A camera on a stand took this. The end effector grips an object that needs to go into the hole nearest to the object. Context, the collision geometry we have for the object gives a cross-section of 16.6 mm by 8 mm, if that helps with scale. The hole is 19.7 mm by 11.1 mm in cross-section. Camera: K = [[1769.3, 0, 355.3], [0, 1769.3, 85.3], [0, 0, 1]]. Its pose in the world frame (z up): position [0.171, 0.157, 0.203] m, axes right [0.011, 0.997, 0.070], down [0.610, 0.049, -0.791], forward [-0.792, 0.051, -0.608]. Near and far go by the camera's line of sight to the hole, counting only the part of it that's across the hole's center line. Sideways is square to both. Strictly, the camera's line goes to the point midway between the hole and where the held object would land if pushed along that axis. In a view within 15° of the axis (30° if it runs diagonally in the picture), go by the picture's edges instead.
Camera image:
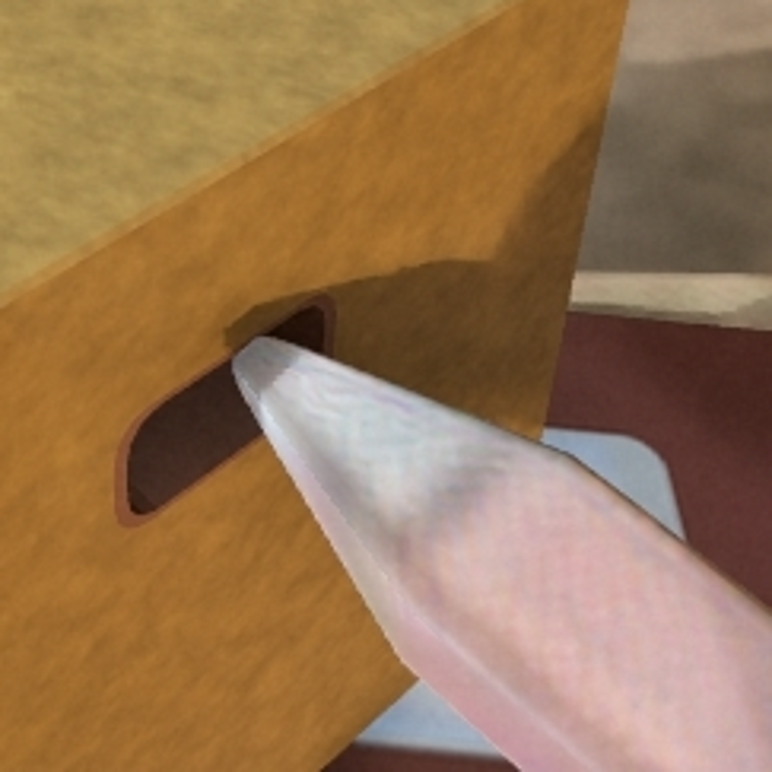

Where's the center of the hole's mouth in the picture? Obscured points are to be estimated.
[230, 409]

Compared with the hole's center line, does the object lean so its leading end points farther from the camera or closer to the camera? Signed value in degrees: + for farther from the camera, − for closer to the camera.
-6

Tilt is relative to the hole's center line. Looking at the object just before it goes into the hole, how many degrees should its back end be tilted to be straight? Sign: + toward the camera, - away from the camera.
+6°

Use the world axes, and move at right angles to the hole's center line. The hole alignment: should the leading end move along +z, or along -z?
-z

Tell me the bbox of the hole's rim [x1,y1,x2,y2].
[127, 308, 325, 514]

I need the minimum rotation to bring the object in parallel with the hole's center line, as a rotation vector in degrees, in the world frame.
[4, -4, -2]

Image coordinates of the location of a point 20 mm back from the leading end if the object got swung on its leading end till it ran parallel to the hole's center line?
[465, 523]

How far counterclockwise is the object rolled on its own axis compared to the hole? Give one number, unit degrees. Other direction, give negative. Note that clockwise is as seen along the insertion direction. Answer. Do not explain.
8

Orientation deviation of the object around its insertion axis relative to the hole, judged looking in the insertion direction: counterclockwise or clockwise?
counterclockwise

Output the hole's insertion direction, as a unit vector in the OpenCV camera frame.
[-0.72, -0.46, 0.52]

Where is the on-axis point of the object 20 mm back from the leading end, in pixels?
[467, 537]

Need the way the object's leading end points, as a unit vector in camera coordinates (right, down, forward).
[-0.73, -0.53, 0.43]

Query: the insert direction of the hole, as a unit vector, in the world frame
[-0.70, -0.71, 0.00]

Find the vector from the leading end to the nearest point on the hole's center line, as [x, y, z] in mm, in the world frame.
[-1.6, 1.6, -10.5]

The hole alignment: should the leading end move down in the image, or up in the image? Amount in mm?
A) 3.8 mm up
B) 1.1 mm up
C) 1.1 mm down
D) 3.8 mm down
D

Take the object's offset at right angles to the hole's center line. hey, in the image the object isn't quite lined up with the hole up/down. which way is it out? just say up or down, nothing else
up

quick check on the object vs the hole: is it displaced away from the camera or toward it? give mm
toward the camera, 10.0 mm

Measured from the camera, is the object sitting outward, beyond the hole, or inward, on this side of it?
Inward

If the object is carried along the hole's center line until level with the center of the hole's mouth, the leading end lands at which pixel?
[209, 323]

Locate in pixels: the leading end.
[244, 350]
